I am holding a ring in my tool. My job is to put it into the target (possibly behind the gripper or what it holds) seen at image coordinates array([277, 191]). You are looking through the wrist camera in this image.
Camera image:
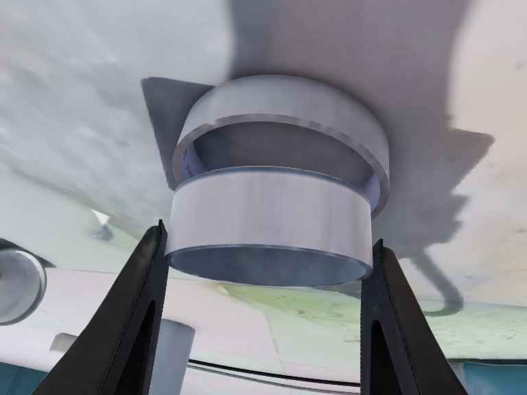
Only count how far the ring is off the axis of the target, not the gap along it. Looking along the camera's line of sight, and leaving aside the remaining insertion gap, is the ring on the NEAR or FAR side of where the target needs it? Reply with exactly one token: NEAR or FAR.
NEAR

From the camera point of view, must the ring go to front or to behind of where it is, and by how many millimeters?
To behind, 5.5 mm

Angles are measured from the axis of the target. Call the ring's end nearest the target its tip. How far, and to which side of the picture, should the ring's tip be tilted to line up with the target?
6° to the right

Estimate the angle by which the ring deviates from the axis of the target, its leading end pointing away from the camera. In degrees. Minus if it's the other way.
-10

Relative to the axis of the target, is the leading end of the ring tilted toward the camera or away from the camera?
toward

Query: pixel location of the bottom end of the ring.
x=271, y=207

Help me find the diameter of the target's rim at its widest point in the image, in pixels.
201 px

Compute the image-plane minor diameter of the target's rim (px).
111 px

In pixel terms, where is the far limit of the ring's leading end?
x=265, y=233

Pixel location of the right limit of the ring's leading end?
x=366, y=214

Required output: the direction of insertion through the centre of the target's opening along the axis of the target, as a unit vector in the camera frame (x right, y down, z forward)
[0.16, -0.84, 0.52]

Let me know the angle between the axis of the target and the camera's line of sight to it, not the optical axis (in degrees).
57°

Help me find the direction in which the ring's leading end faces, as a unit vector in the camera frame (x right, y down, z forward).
[0.06, -0.93, 0.37]

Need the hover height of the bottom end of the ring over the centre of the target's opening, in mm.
10.0 mm

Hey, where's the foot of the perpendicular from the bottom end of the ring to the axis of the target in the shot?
x=272, y=216

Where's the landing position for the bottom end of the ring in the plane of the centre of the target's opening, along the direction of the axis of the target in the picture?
x=275, y=182

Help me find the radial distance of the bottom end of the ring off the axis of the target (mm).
5.6 mm
